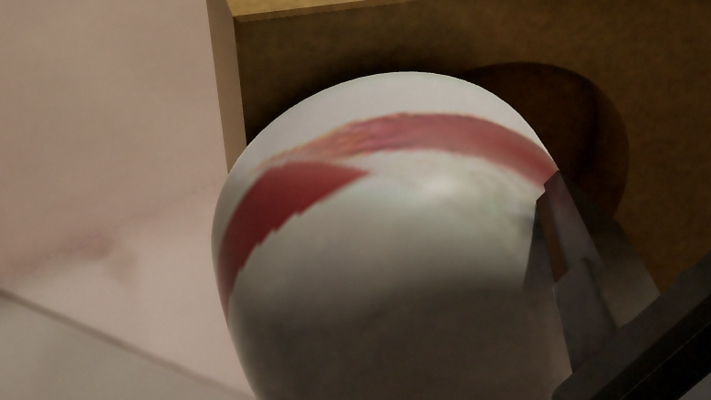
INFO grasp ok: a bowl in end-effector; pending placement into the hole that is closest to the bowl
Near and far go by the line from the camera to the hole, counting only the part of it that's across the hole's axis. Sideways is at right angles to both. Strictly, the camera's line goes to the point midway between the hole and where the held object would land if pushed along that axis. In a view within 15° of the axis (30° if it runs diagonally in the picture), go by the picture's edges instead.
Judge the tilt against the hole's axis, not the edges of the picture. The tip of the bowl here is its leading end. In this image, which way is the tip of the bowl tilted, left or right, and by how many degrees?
Right, 2.0 degrees

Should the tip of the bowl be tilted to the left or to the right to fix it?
The tip should be tilted to the left.

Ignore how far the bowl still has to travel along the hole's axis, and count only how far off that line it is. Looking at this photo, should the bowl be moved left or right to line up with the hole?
It should be moved right.

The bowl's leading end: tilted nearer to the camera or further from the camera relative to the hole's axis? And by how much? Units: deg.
3.0 degrees further

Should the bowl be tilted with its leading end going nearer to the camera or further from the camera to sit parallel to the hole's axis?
Nearer

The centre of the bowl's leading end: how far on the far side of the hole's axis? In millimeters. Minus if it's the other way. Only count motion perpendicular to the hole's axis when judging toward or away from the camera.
-17.9

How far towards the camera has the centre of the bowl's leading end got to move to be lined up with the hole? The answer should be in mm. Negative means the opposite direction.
-17.9

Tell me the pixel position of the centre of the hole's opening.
[483, 206]

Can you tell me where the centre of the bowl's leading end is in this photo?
[385, 225]

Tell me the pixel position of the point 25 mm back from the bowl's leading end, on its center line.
[415, 297]

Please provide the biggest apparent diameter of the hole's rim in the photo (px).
325

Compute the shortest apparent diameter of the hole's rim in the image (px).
233

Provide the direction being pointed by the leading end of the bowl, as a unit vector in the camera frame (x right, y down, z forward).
[-0.28, -0.61, 0.74]

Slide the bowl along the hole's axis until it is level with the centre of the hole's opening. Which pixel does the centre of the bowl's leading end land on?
[375, 203]
